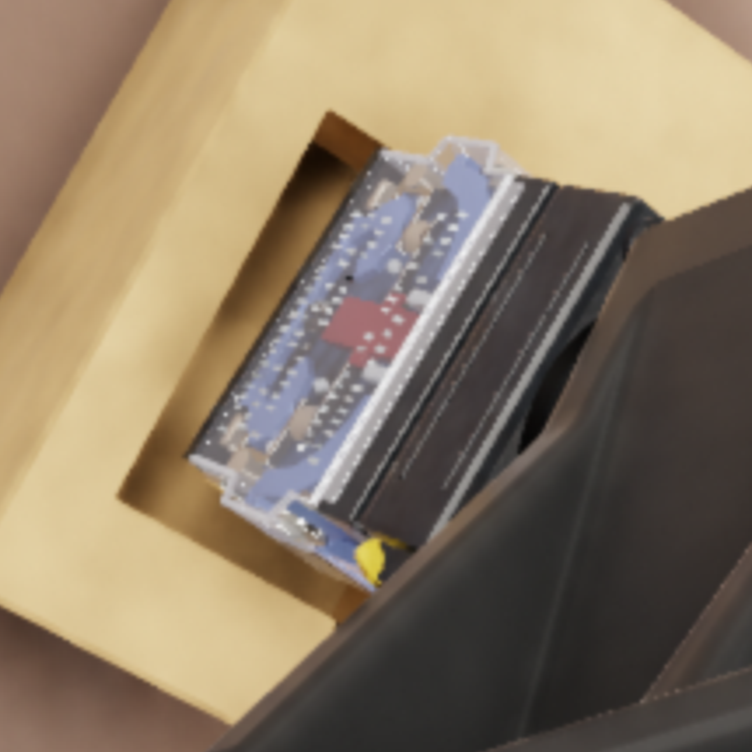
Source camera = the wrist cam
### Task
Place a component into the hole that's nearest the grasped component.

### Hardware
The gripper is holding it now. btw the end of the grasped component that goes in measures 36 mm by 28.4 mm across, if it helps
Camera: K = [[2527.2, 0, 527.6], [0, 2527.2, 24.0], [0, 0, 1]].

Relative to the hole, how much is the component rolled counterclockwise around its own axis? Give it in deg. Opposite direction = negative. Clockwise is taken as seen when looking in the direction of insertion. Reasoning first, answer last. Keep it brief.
Across its leading end, its midline runs from (290, 551) to (488, 222)
Matched to the hole, that would run from (300, 557) to (480, 215)
So it's rolled about 4° clockwise
Answer: -4
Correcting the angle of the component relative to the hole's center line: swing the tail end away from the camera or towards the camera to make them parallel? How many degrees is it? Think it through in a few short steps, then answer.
Leading end at (391, 383)
20 mm back along its center line: (518, 421)
If it were straight, that would be at (498, 407)
The difference has a component of 24.4 px away from the camera
At about 10.72 px/mm, that's 24.4 / 10.72 = 2.3 mm
Its tail end leans asin(2.3 / 20) = 7° that way, so its leading end points towards the camera
Answer: 7 degrees towards
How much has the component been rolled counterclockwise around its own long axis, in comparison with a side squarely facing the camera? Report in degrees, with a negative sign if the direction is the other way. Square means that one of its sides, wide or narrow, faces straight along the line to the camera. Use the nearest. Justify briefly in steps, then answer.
Across its leading end, its midline runs from (290, 551) to (488, 222)
Square to the camera, that would run from (334, 571) to (447, 199)
So it's rolled about 17° clockwise
Answer: -17
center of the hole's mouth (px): (362, 382)
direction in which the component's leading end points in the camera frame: [-0.56, -0.04, 0.82]
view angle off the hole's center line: 26 degrees
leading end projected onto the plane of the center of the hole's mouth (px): (365, 377)
